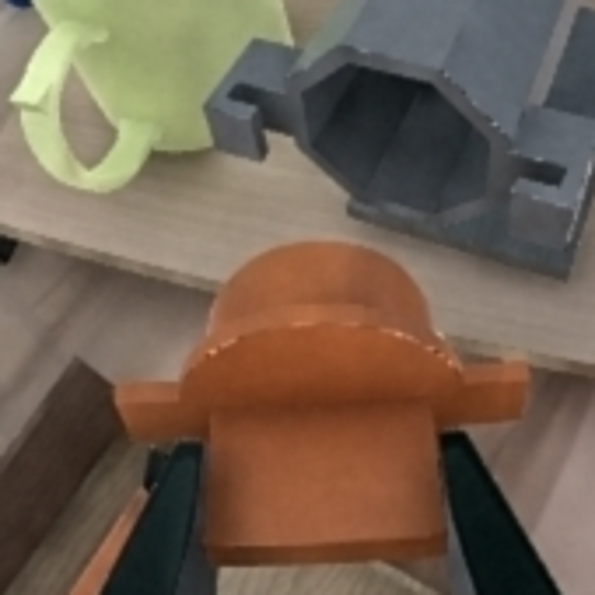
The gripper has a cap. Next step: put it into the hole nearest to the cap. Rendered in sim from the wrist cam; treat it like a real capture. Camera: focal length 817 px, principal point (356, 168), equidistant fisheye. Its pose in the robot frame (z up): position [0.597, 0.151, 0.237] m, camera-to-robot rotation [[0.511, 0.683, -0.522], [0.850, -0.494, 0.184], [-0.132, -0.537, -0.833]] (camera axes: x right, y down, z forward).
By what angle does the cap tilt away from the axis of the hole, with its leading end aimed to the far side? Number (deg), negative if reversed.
20
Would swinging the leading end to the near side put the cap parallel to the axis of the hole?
Yes
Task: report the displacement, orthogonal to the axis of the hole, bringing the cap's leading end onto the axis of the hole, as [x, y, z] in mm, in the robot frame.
[-1.9, -1.3, 0.4]
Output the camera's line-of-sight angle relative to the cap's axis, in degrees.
49 deg
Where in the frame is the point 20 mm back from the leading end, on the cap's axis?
(322, 406)
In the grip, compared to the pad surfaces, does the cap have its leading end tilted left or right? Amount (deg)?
0 deg
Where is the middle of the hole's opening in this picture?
(394, 144)
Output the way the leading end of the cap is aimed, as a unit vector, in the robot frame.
[-0.86, 0.41, -0.30]
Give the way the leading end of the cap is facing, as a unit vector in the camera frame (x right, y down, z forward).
[-0.05, -0.63, 0.78]
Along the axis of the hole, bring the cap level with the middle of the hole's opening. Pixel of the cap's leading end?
(404, 148)
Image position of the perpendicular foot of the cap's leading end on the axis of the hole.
(308, 306)
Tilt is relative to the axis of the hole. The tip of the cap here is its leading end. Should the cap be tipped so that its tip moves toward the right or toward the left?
Its tip should move toward the right.
